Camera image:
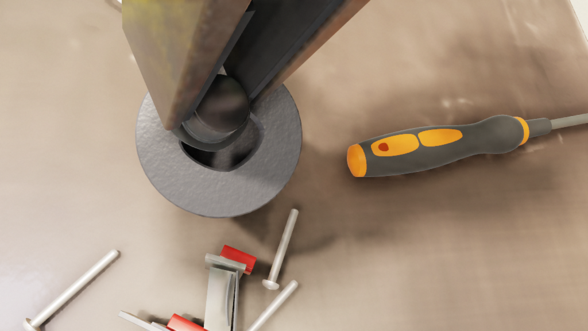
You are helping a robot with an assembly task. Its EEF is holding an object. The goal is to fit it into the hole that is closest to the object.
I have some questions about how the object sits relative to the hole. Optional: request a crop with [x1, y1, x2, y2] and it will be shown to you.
[80, 10, 310, 240]
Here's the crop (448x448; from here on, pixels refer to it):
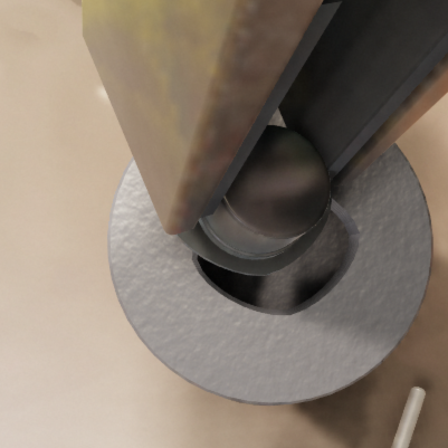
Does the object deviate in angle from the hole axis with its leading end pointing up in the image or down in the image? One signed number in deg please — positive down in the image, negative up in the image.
+10
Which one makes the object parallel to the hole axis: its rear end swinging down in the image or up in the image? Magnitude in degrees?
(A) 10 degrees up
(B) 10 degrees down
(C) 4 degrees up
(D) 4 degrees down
B
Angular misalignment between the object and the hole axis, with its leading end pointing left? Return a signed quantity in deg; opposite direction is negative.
+13
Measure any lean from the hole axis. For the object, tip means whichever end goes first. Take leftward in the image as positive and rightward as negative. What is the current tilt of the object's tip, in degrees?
13°
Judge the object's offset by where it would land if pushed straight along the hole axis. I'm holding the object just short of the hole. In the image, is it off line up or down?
up
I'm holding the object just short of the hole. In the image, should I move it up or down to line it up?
down
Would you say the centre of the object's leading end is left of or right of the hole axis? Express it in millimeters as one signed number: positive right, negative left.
-4.2
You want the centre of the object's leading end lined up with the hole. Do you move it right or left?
Right
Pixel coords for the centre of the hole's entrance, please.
(277, 246)
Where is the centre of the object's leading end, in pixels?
(250, 206)
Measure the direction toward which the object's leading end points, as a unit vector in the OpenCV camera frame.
[-0.43, 0.12, 0.89]
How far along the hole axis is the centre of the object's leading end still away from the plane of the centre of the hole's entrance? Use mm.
Unclear when looking along the axis: roughly 4 to 17 mm. A side view would help.
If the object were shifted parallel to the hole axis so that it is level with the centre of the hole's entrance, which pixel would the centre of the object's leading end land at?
(250, 209)
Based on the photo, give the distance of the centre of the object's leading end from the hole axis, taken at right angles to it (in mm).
7.1 mm
